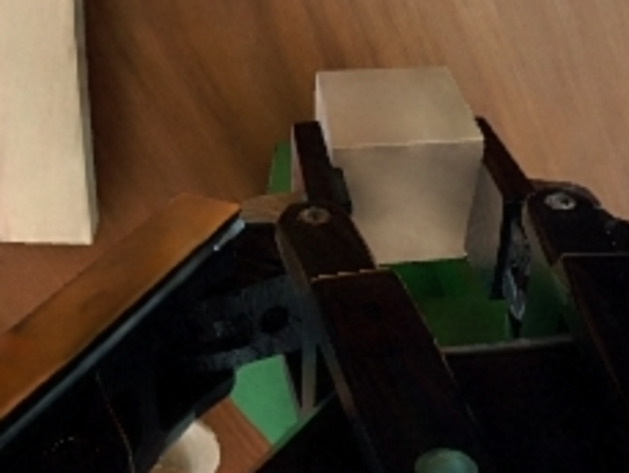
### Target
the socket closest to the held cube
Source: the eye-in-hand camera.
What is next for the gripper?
Tilt the held cube's back end 10° away from the camera, pivoting on its leading end. Shift the held cube 7.9 mm away from the camera. Then guide it straight in.
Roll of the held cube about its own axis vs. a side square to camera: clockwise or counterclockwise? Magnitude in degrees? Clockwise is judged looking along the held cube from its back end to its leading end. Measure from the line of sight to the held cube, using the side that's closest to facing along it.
Counterclockwise, 13°
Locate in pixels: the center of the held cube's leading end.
[385, 219]
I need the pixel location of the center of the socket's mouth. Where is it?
[382, 258]
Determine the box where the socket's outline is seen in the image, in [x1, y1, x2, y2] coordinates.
[305, 221, 469, 303]
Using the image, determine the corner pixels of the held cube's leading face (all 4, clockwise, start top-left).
[312, 182], [434, 175], [466, 259], [327, 268]
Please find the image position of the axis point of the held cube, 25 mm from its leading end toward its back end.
[394, 117]
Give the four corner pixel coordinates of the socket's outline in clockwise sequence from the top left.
[305, 225], [435, 221], [469, 295], [317, 303]
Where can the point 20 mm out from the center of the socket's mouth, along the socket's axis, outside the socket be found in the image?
[387, 180]
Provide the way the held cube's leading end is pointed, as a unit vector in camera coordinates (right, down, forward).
[0.02, 0.89, 0.45]
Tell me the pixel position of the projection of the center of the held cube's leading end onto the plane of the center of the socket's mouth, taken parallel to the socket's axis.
[381, 277]
